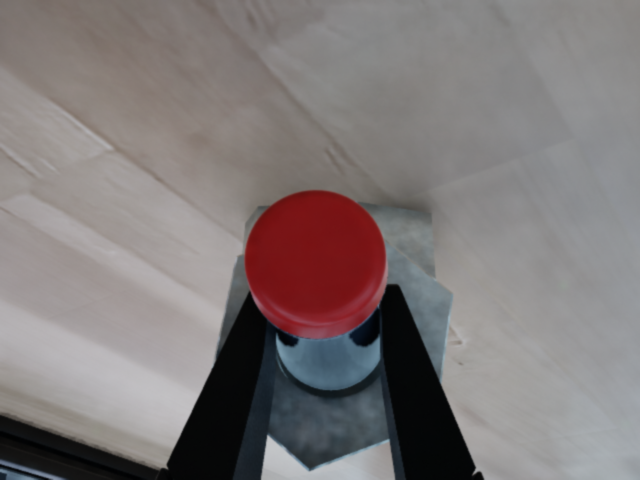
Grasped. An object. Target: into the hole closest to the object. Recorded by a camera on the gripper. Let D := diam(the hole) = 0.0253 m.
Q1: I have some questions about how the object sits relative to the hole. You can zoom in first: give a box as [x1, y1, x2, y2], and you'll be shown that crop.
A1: [250, 230, 460, 440]
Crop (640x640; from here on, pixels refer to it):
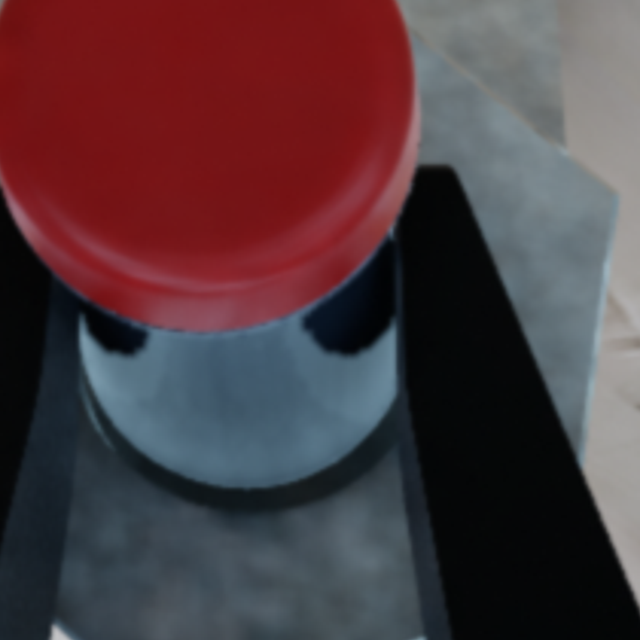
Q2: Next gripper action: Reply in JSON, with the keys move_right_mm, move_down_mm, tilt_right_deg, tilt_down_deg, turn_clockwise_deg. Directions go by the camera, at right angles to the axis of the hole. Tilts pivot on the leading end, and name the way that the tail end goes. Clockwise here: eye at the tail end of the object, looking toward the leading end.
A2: {"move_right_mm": 0.3, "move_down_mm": -0.1, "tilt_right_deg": 1, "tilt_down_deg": 1, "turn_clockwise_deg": 0}
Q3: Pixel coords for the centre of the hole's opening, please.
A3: [251, 325]
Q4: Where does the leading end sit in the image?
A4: [246, 322]
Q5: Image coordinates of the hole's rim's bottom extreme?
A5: [252, 513]
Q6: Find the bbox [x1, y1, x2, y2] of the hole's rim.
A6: [69, 147, 434, 511]
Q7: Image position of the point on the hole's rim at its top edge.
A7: [250, 146]
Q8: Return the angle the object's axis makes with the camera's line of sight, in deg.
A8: 9
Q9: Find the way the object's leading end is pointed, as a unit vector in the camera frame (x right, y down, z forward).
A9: [0.05, 0.29, 0.96]
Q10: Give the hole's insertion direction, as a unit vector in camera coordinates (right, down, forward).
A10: [0.03, 0.27, 0.96]
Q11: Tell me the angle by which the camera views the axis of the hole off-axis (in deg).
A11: 8
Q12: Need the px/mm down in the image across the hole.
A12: 14.5
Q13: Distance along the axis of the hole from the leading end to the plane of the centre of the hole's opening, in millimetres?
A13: Hard to tell when looking along the axis: probably 0 to 9 mm. A look from the side would help.
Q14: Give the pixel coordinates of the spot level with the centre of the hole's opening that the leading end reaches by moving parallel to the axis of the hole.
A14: [247, 327]
